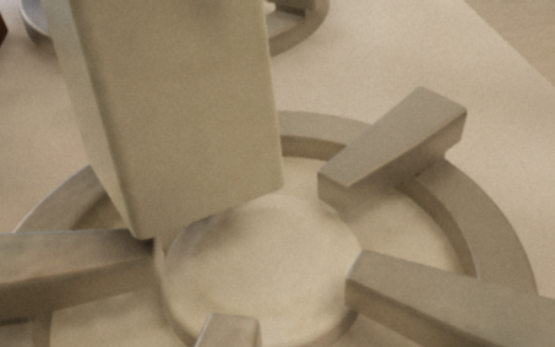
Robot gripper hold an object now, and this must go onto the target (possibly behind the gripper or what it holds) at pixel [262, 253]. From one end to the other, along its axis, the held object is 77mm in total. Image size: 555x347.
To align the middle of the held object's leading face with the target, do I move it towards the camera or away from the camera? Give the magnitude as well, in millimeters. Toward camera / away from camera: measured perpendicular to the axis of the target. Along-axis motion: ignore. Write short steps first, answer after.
Lower end at x=185, y=172, target at x=262, y=253
Gap along the axis ≈ 16.2 mm
Pushed straight on, it lands at x=198, y=223
Its miss has a component of 41.4 px away from the camera
Scale that way ≈ 3.05 px/mm
Offset = 41.4 / 3.05 = 13.6 mm
Answer: towards, 13.6 mm
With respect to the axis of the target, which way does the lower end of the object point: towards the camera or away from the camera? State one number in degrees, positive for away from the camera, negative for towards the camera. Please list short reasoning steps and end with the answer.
If it were straight, the object would be seen about 51° from end-on
It's seen about 55° from end-on
Its upper end leans 55 - 51 = 4° away from the camera, so its lower end points towards the camera
Answer: -4
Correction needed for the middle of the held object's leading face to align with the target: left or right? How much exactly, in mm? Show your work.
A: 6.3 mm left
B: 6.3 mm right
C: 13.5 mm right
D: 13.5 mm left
Lower end at x=185, y=172, target at x=262, y=253
Gap along the axis ≈ 16.2 mm
Pushed straight on, it lands at x=198, y=223
Its miss has a component of 57.4 px left
Scale that way ≈ 4.26 px/mm
Offset = 57.4 / 4.26 = 13.5 mm
Answer: C
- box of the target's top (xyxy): [186, 201, 338, 317]
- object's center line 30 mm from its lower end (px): x=157, y=39
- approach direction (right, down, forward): [-0.03, 0.66, 0.75]
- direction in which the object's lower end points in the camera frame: [-0.03, 0.72, 0.69]
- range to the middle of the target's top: 12.6 cm
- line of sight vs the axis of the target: 41°
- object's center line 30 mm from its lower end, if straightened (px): x=153, y=45
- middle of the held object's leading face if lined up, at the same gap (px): x=256, y=203
